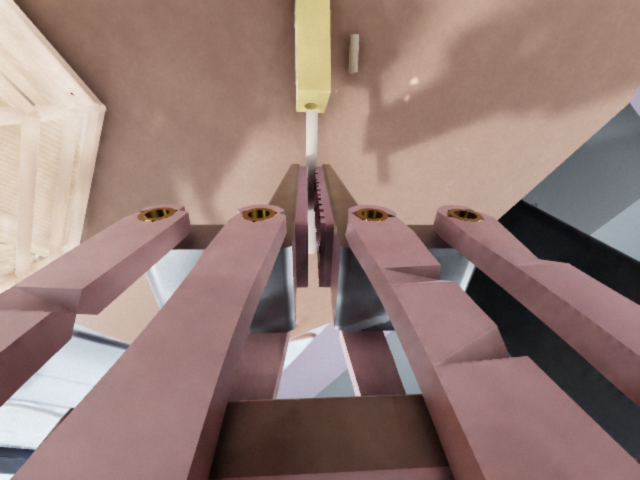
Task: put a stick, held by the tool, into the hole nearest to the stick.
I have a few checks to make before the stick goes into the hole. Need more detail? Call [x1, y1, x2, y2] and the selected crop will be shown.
[270, 90, 370, 190]
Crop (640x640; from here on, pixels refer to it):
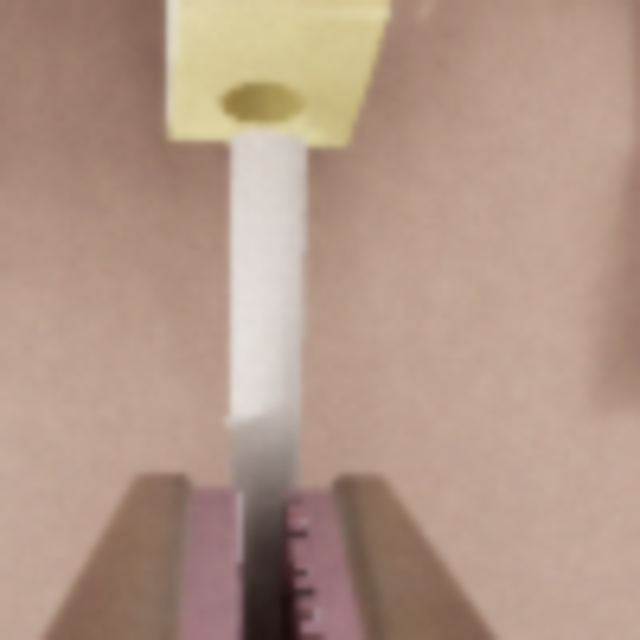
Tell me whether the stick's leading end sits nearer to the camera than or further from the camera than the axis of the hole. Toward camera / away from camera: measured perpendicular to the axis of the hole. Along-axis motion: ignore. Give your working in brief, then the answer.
Leading end at (268, 139), hole at (262, 103)
Gap along the axis ≈ 3.6 mm
Pushed straight in, it lands at (267, 82)
Its miss has a component of 21.2 px nearer to the camera
Scale that way ≈ 7.47 px/mm
Offset = 21.2 / 7.47 = 2.8 mm
Answer: Nearer
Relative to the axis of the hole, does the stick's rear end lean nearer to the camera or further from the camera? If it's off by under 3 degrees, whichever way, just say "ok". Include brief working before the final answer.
If it were straight, the stick would be seen about 66° from end-on
It's seen about 79° from end-on
Its rear end leans 79 - 66 = 13° further from the camera, so its leading end points nearer to the camera
Answer: Further
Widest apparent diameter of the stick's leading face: 74 px
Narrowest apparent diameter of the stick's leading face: 16 px
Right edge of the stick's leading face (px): (305, 140)
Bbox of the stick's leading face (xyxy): [231, 130, 305, 146]
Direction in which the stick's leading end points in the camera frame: [0.02, -0.96, -0.29]
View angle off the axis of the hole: 65 degrees
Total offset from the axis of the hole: 2.9 mm
